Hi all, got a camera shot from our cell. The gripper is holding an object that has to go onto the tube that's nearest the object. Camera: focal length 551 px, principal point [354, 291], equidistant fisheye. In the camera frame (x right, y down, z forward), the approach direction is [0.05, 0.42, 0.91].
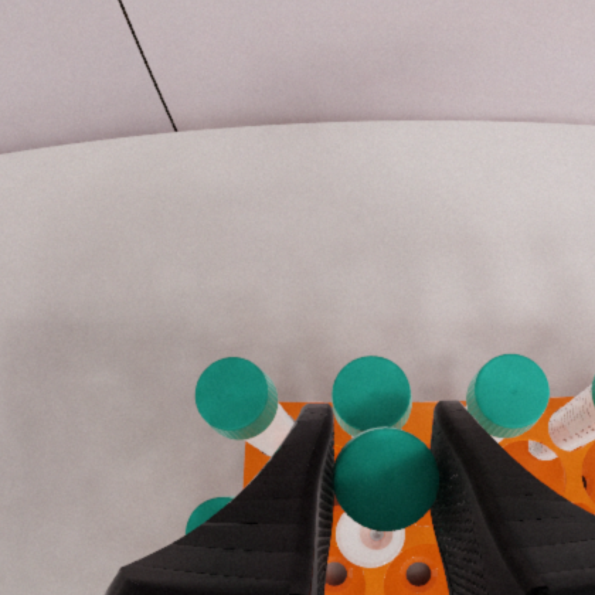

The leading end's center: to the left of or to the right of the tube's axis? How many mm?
3 mm right
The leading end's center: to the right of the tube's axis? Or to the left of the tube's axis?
right
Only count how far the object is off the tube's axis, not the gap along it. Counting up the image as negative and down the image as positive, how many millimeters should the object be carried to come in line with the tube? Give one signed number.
+12 mm
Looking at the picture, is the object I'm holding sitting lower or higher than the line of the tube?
higher
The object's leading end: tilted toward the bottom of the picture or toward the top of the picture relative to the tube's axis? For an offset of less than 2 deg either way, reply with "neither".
up
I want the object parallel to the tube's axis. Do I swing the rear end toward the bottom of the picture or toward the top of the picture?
up
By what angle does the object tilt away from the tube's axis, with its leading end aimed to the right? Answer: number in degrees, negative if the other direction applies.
-3.0
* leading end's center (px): [384, 478]
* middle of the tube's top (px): [370, 534]
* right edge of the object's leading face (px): [435, 476]
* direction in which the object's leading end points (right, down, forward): [0.00, 0.30, 0.95]
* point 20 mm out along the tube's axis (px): [367, 535]
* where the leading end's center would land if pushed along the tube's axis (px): [384, 485]
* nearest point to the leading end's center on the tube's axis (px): [367, 535]
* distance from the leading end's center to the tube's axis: 12 mm
